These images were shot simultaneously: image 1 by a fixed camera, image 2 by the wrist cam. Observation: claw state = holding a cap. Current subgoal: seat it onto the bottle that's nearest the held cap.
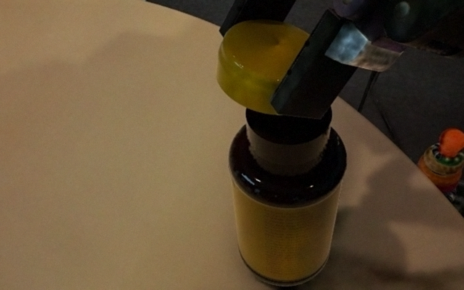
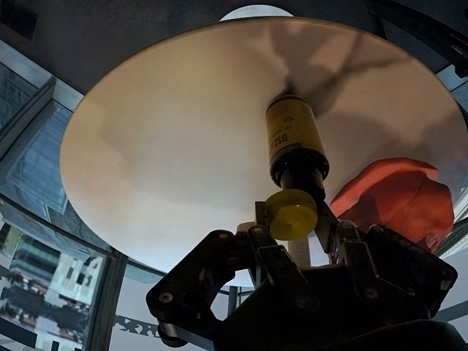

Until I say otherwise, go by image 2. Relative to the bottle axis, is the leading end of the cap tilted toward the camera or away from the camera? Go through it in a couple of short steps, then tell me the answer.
Leading end at (288, 209)
10 mm back along its center line: (290, 219)
If it were straight, that would be at (289, 221)
The difference has a component of 1.5 px toward the camera
At about 0.66 px/mm, that's 1.5 / 0.66 = 2.3 mm
Its rear end leans asin(2.3 / 10) = 13° that way, so its leading end points away from the camera
Final answer: Away
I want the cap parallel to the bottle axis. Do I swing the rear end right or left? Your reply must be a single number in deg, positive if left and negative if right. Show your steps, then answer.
Leading end at (288, 209)
10 mm back along its center line: (290, 219)
If it were straight, that would be at (289, 221)
The difference has a component of 1.4 px right
At about 1.41 px/mm, that's 1.4 / 1.41 = 1.0 mm
Its rear end leans asin(1.0 / 10) = 6° that way, so its leading end points left
Final answer: +6
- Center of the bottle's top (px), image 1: (288, 111)
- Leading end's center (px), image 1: (267, 78)
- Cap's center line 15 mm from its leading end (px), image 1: (276, 46)
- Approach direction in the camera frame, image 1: [0.07, 0.65, 0.76]
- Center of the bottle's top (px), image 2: (304, 198)
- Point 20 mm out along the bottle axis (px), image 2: (307, 222)
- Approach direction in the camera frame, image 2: [0.05, -0.78, 0.63]
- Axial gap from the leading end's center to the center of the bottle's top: 7.9 mm
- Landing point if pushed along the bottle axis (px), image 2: (287, 200)
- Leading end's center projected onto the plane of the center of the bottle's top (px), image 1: (267, 94)
